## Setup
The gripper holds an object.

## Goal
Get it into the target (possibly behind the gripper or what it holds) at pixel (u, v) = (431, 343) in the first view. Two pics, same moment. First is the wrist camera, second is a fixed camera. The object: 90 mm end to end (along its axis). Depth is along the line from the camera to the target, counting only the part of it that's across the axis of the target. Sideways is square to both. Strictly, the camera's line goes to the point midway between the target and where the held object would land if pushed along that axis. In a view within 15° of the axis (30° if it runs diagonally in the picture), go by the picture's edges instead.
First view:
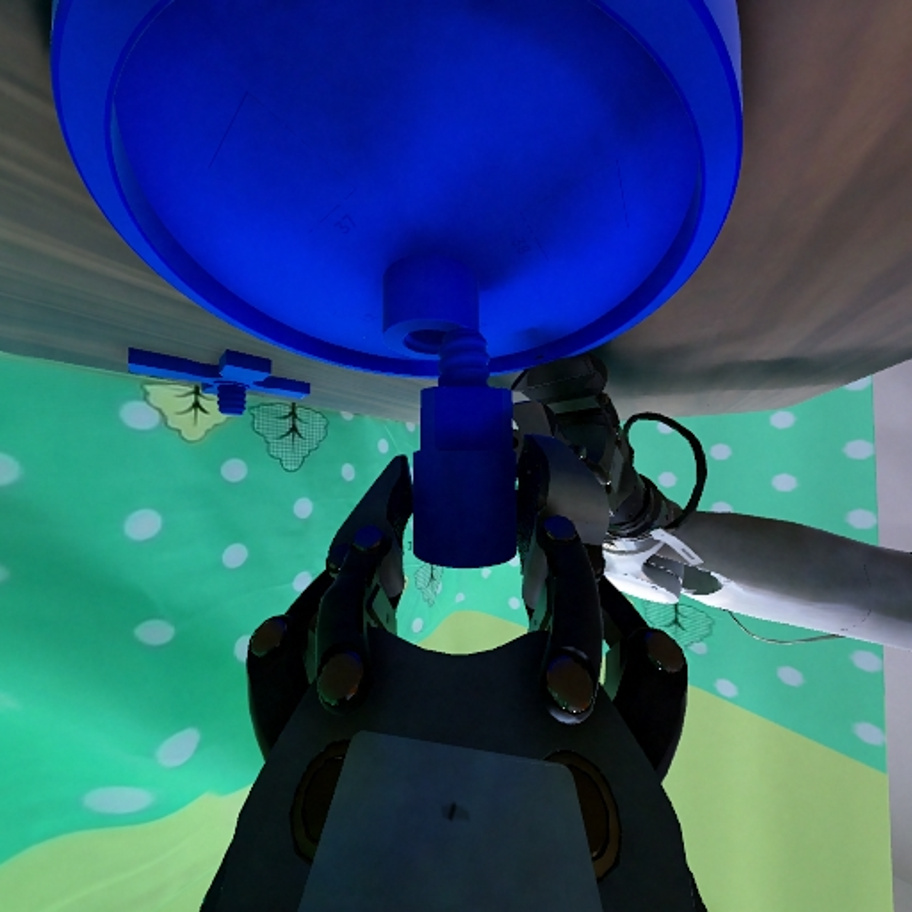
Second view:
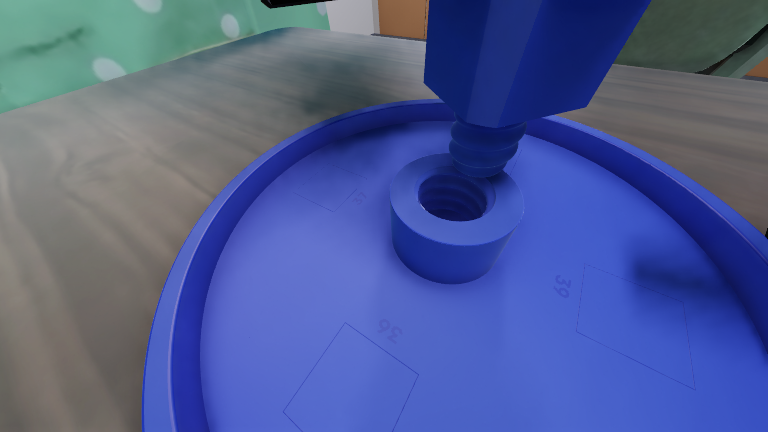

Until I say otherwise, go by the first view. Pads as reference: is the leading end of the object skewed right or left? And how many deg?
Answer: 0.6° right

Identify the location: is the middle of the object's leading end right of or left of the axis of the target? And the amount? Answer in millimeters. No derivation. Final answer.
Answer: 13.8 mm right

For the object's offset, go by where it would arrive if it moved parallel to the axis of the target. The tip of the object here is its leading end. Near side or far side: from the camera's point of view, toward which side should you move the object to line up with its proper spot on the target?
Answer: Far side

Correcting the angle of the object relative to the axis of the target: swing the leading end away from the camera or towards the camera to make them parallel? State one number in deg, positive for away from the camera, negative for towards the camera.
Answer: 0.6

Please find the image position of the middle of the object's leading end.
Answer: (463, 336)

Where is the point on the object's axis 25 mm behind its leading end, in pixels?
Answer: (463, 395)

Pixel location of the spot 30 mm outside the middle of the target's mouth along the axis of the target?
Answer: (431, 408)

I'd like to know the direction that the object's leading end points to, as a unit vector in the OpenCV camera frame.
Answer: [0.00, -1.00, 0.02]

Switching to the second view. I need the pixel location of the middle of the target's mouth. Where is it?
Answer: (455, 191)

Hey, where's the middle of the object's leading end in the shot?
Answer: (476, 164)

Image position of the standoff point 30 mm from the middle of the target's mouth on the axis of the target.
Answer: (476, 100)

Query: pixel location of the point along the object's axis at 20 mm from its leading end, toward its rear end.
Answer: (492, 110)

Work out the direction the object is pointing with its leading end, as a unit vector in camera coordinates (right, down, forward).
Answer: [0.05, 0.64, 0.77]

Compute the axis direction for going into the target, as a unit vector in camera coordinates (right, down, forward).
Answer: [0.06, 0.65, 0.76]

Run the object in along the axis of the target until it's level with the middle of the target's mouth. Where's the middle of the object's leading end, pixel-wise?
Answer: (475, 165)

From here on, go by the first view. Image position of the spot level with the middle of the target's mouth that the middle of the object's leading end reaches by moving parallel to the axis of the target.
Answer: (463, 335)
